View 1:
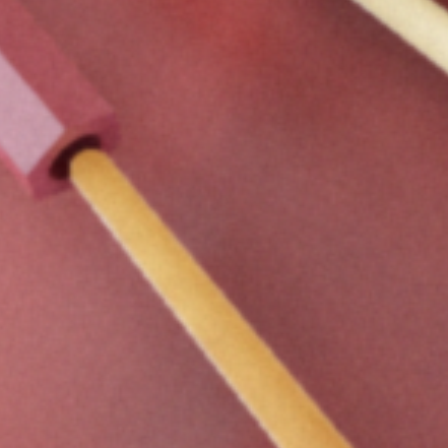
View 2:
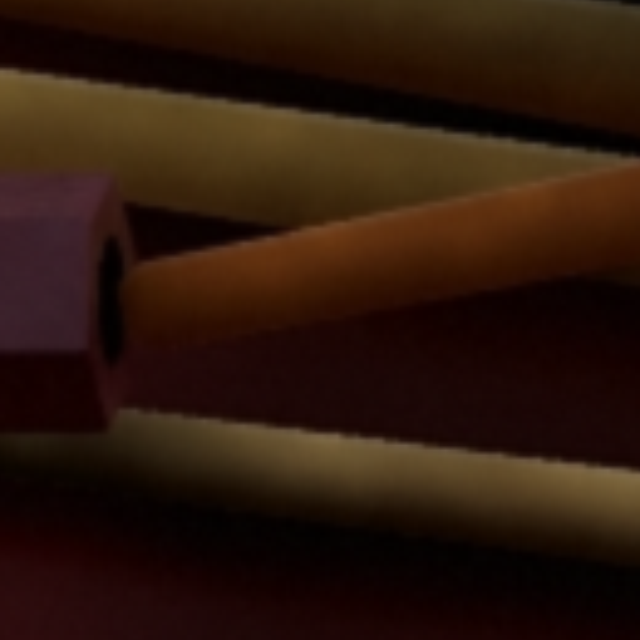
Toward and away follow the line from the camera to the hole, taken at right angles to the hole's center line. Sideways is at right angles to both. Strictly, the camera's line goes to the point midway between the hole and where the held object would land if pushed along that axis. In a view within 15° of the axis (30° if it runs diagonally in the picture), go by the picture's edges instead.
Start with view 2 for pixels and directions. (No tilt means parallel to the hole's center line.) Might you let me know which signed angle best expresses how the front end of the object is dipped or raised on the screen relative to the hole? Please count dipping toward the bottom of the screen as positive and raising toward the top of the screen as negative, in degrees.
+11°
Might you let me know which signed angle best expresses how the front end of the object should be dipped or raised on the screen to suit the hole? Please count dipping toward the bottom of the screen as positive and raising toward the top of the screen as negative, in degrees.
-11°
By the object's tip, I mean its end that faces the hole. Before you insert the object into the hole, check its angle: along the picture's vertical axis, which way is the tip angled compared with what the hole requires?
Down
